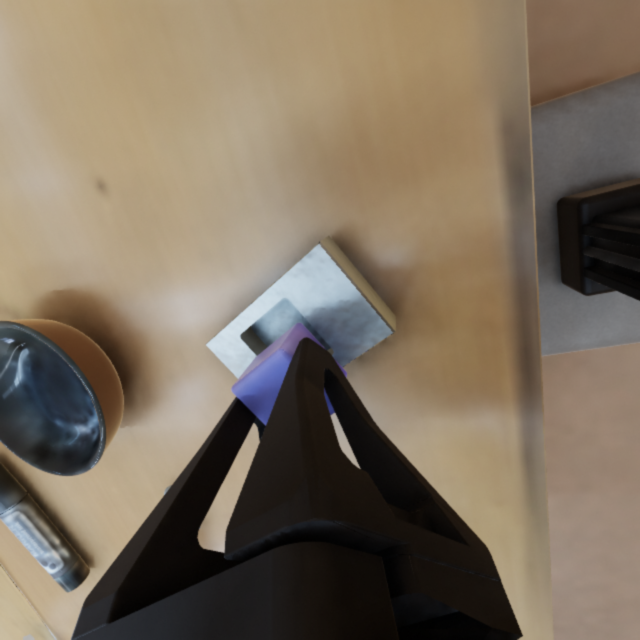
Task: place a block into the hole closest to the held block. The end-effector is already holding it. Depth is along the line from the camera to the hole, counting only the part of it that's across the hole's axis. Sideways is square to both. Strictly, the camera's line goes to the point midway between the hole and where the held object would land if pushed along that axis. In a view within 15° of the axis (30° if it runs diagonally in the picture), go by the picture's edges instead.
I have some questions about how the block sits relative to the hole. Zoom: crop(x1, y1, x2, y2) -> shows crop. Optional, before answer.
crop(200, 230, 450, 480)
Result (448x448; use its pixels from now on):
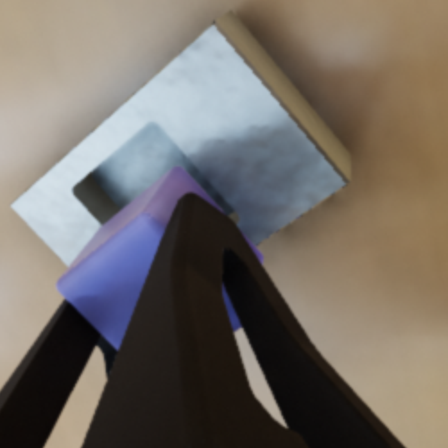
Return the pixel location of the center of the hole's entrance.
[153, 204]
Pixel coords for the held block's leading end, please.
[180, 242]
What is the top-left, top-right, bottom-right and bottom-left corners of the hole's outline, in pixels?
[69, 190], [153, 118], [242, 220], [154, 282]
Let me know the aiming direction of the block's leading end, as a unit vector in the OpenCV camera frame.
[0.19, -0.35, 0.92]
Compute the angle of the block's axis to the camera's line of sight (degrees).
32°
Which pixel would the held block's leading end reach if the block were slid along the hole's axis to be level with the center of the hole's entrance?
[184, 235]
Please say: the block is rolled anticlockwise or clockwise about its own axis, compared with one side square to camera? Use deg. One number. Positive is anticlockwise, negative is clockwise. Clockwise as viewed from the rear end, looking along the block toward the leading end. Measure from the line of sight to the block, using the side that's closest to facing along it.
-23
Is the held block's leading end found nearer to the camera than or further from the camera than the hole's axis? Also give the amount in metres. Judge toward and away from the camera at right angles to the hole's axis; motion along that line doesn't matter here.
Further, 0.0026 m
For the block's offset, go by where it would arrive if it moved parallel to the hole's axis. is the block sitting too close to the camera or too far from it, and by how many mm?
too far from the camera, 2.6 mm
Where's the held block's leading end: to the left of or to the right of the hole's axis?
Right
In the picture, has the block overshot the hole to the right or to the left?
It has overshot to the right.
